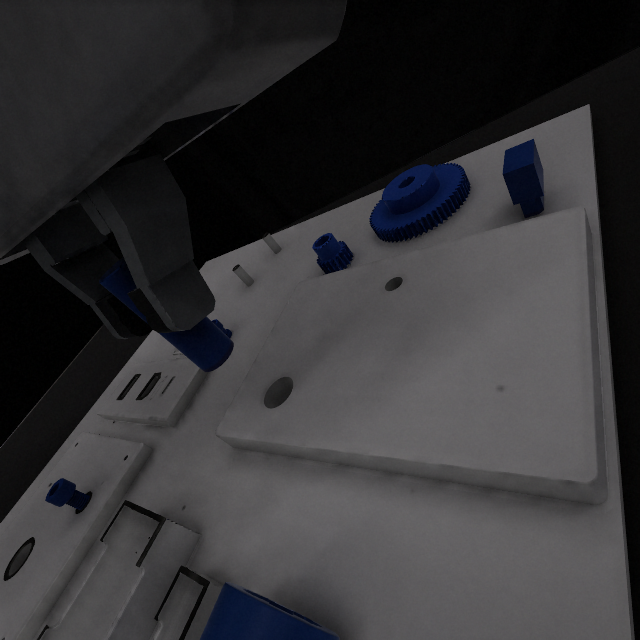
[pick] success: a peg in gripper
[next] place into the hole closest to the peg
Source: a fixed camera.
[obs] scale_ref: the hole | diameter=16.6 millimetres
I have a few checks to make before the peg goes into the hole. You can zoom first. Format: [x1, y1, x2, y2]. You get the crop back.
[100, 230, 360, 490]
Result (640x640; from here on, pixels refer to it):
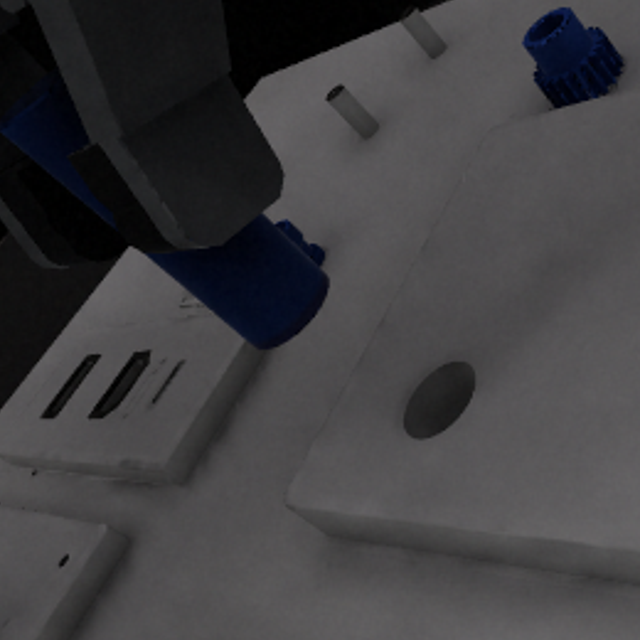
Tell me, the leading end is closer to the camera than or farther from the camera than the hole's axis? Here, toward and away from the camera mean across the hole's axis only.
closer
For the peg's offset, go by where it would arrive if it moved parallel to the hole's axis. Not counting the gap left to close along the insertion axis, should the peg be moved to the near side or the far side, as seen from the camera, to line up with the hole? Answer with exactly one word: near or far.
far
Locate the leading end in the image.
[292, 311]
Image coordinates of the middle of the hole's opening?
[438, 398]
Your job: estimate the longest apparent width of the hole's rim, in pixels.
92 px
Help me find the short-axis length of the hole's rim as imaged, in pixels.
50 px
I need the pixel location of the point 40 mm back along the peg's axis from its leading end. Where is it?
[99, 136]
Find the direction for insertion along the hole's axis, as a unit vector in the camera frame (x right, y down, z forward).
[0.56, 0.65, 0.51]
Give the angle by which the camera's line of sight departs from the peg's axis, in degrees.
65.7°
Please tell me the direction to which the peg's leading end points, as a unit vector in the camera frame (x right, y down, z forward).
[0.54, 0.67, 0.51]
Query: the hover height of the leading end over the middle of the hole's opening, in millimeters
35 mm
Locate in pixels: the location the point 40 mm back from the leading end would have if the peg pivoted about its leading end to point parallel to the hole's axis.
[93, 141]
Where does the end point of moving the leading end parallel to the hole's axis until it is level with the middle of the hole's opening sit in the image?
[427, 426]
